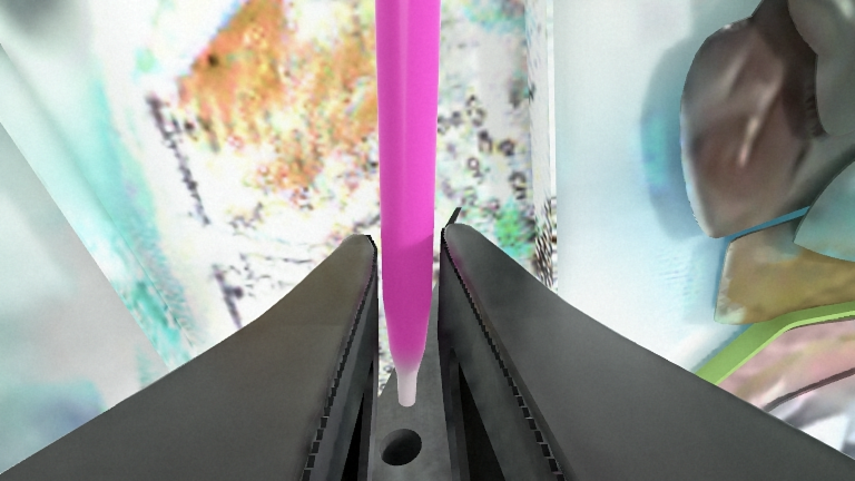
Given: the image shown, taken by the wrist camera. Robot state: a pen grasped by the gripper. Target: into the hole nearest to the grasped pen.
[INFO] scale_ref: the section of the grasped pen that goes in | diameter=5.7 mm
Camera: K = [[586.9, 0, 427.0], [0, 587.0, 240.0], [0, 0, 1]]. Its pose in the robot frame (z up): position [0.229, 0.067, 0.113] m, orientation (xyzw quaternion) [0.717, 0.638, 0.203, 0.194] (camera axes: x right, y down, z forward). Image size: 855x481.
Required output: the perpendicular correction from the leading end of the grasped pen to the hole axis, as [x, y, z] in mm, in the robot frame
[0.1, -1.8, 6.6]
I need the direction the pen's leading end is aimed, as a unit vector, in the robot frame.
[0.99, -0.12, 0.00]
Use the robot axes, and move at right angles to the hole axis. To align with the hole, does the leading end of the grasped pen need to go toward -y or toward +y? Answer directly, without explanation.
-y
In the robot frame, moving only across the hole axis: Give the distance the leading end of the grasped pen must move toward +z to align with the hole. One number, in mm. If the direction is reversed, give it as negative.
6.6
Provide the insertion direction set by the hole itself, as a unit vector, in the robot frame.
[1.00, 0.08, 0.00]
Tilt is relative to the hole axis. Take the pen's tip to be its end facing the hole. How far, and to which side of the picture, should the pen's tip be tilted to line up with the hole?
11° to the right
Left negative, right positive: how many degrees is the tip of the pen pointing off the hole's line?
-11°
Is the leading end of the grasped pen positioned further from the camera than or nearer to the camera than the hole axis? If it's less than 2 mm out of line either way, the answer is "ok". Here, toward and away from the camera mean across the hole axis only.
further
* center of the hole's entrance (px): (400, 446)
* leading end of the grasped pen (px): (406, 400)
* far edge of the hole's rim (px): (395, 430)
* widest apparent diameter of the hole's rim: 45 px
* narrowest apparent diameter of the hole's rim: 35 px
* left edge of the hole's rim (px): (379, 454)
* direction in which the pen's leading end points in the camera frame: [-0.02, 0.84, 0.54]
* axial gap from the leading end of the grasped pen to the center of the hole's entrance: 3.1 mm
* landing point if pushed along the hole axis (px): (410, 412)
